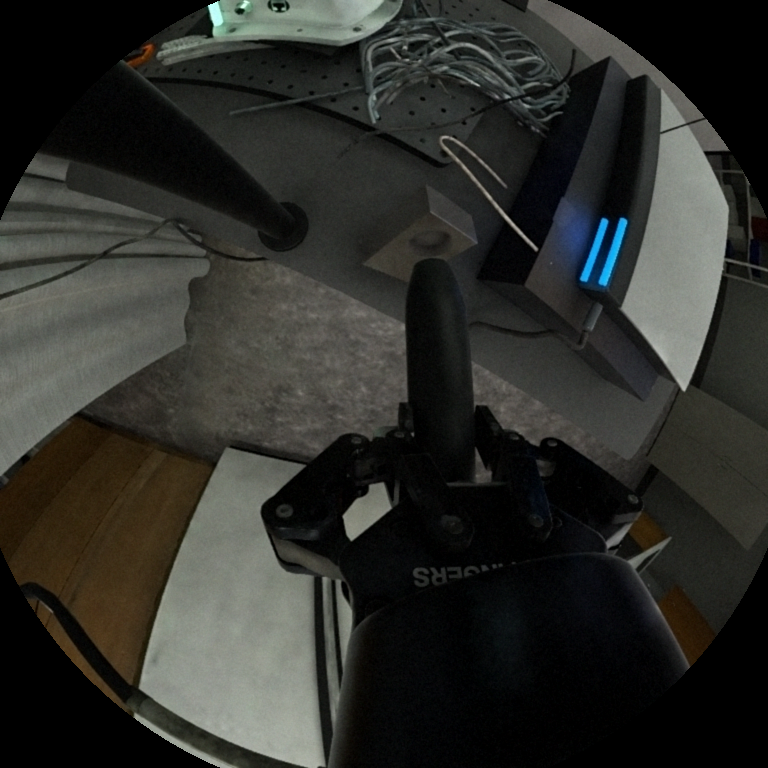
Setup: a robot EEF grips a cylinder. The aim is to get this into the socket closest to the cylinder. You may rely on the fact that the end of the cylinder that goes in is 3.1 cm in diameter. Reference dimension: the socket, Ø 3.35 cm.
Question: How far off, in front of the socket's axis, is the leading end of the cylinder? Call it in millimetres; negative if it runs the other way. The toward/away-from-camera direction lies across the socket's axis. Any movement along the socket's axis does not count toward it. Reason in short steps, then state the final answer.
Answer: Leading end at (431, 266), socket at (430, 243)
Gap along the axis ≈ 25.2 mm
Pushed straight in, it lands at (428, 237)
Its miss has a component of 6.4 px toward the viewer
Scale that way ≈ 0.85 px/mm
Offset = 6.4 / 0.85 = 7.5 mm
=> 7.5

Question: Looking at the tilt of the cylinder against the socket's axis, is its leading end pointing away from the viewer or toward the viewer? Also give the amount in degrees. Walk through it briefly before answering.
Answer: Leading end at (431, 266)
50 mm back along its center line: (437, 338)
If it were straight, that would be at (437, 336)
The difference has a component of 2.0 px away from the viewer
At about 0.56 px/mm, that's 2.0 / 0.56 = 3.6 mm
Its back end leans asin(3.6 / 50) = 4° that way, so its leading end points toward the viewer
=> 4° toward
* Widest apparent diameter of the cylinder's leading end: 38 px
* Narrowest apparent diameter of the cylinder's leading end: 18 px
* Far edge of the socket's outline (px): (431, 256)
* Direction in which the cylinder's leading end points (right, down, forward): [-0.03, -0.99, 0.12]
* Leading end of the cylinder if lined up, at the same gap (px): (433, 272)
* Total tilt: 4°
